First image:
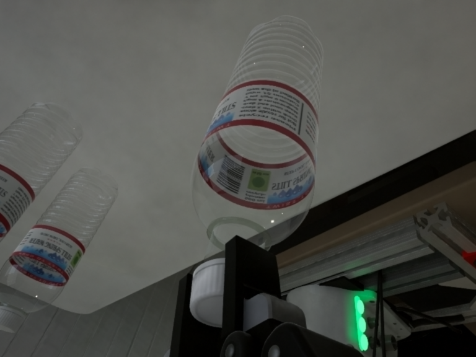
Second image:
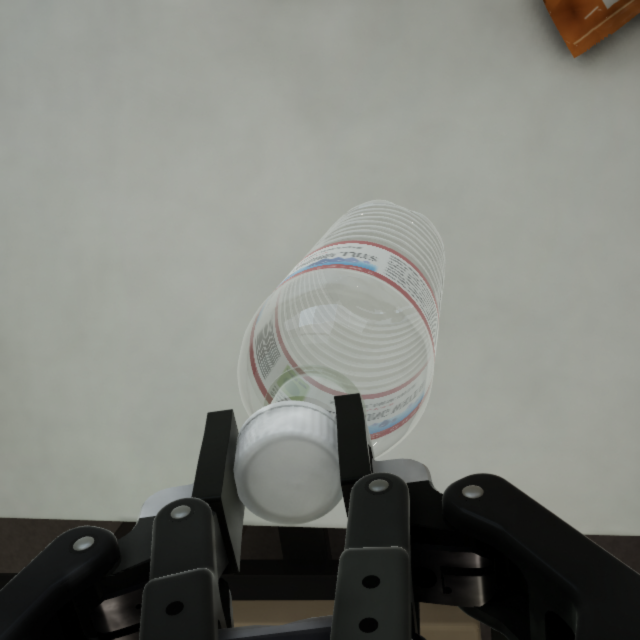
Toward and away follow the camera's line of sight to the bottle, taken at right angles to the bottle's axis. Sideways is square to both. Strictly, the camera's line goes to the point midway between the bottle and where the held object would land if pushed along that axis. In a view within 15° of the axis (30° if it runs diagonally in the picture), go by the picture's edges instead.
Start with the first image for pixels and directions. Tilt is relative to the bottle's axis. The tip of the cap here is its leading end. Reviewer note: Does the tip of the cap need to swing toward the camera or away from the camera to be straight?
The tip needs to swing 8° toward the camera.
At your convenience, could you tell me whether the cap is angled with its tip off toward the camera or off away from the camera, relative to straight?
Away
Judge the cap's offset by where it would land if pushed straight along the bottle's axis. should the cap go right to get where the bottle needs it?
yes
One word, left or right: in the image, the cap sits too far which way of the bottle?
left
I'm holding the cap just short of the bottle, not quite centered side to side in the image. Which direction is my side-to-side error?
Leftward.
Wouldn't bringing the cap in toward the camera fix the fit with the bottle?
Yes
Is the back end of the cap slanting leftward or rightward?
It slants rightward.
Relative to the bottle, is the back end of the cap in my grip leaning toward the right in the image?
Yes
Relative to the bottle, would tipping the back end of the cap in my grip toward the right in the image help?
No
